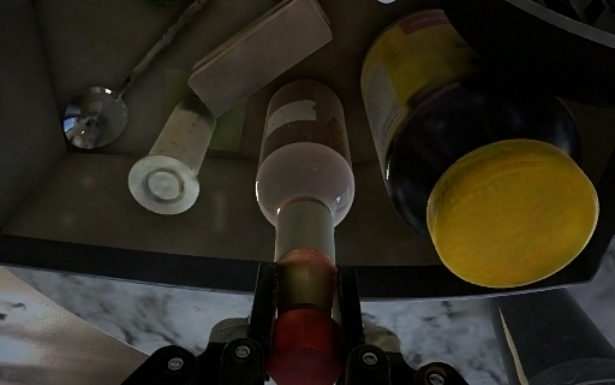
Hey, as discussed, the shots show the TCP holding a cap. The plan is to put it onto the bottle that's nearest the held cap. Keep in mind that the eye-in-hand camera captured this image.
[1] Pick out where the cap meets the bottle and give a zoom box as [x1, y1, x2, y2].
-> [240, 255, 370, 385]
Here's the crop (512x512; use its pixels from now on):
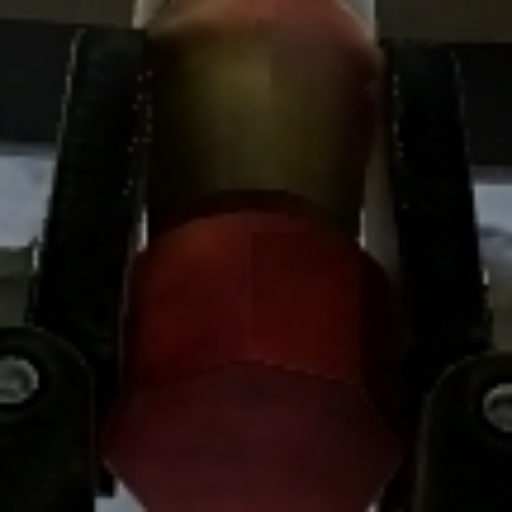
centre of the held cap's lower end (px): (256, 306)
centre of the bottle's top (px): (253, 263)
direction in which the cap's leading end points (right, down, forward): [0.02, -0.58, 0.82]
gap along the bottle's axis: 0.005 m
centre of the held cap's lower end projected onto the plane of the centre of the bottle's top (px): (256, 262)
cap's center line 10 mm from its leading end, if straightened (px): (256, 403)

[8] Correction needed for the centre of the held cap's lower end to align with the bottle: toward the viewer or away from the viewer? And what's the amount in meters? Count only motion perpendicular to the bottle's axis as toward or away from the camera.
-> 0.000 m

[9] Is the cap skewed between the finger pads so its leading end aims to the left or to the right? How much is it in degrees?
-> 0 degrees

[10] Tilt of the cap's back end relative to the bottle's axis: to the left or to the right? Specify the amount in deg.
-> left, 1 degree
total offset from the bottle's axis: 0.000 m
